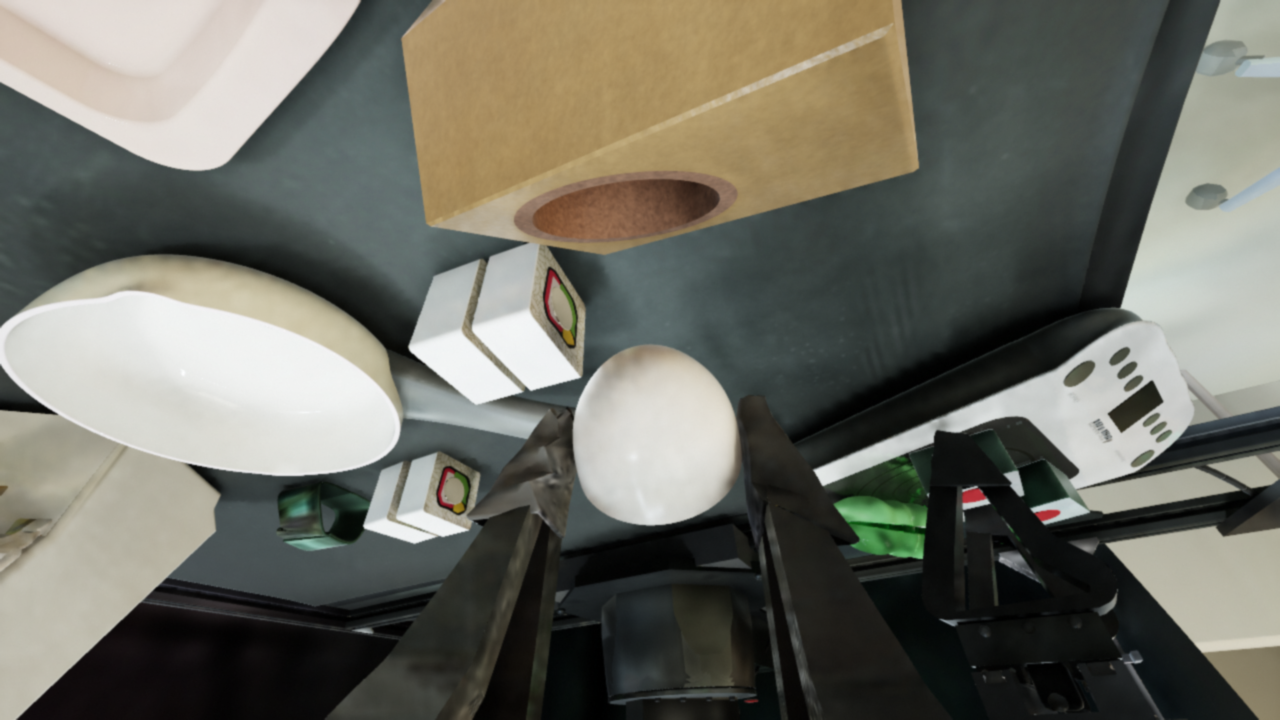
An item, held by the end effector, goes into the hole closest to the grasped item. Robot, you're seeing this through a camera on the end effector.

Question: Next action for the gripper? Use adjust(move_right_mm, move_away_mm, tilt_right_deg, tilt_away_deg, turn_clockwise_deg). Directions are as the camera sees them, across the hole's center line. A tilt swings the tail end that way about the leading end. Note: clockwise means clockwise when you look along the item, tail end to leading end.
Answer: adjust(0.7, 0.6, -3, -31, 0)
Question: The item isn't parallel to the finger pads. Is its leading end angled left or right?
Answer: Left
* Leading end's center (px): (640, 355)
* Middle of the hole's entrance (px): (626, 214)
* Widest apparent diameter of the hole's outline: 189 px
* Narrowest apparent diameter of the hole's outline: 55 px
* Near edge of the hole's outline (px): (622, 181)
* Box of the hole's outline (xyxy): [532, 179, 719, 238]
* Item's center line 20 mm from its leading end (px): (653, 427)
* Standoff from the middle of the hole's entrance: 29 mm
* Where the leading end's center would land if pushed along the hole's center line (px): (623, 214)
